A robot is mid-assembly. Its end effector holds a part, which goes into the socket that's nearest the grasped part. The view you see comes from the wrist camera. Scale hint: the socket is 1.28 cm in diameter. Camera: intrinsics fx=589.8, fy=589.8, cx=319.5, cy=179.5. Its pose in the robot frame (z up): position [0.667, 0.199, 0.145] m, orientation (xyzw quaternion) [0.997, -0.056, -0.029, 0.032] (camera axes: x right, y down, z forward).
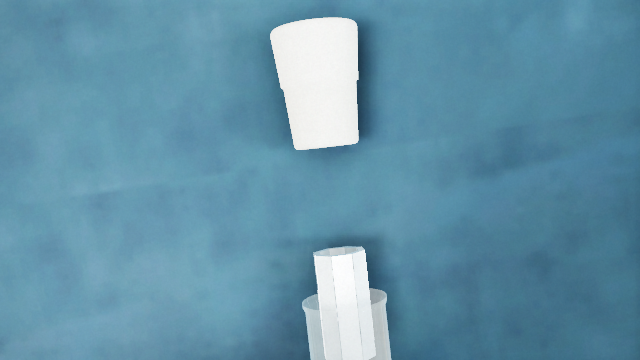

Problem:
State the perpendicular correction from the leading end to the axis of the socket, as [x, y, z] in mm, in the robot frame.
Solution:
[0.0, 0.0, -0.1]
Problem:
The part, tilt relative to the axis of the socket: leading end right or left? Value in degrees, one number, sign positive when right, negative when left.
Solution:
0
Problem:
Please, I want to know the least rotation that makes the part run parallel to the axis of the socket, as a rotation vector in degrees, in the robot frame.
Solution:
[1, 0, 0]
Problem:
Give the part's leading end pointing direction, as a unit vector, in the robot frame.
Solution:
[0.00, 1.00, -0.02]
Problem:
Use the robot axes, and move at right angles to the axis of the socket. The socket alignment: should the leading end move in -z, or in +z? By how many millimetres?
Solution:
Unclear from this view: probably between 5.0 mm -z and 16.0 mm +z. I'd look again from closer, or from another side.
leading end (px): [338, 251]
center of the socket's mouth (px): [326, 146]
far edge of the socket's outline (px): [326, 146]
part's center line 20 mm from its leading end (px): [348, 336]
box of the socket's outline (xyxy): [298, 143, 354, 149]
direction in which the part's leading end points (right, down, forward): [-0.11, -0.99, -0.05]
